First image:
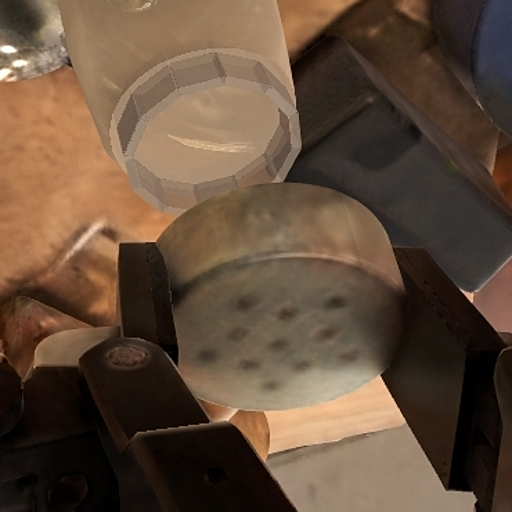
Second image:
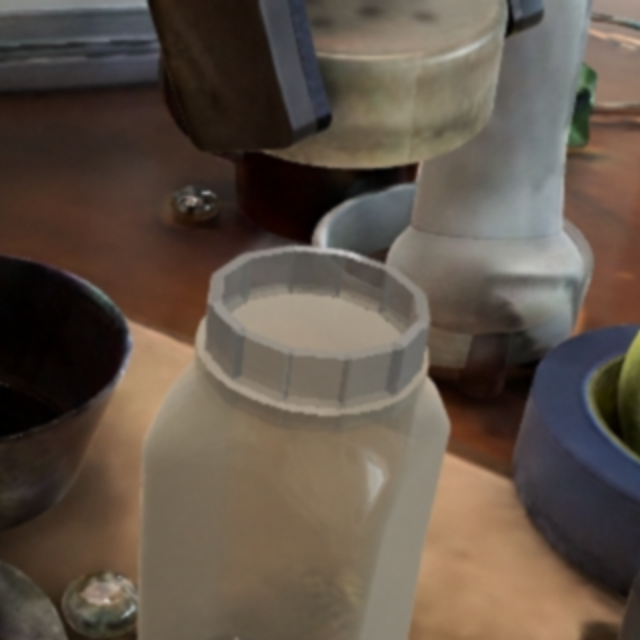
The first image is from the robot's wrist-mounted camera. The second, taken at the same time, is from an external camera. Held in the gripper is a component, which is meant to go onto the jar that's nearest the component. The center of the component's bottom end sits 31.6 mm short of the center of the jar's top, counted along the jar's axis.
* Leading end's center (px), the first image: (266,266)
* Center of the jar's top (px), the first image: (213,152)
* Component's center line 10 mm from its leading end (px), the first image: (275,312)
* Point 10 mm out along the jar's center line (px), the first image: (225,185)
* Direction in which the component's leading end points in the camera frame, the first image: [-0.01, -0.63, 0.78]
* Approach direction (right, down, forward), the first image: [-0.14, -0.61, 0.78]
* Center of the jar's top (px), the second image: (318,297)
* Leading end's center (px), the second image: (348,99)
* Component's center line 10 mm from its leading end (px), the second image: (353,32)
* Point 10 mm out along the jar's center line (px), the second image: (326,240)
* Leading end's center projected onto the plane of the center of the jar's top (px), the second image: (323,292)
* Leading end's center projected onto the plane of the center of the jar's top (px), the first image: (222,148)
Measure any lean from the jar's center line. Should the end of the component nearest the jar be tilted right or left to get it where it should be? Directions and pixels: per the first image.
left
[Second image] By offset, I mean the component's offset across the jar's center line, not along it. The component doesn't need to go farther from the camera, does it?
No, it doesn't.
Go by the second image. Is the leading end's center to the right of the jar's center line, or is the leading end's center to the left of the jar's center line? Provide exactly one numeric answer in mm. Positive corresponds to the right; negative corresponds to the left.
1
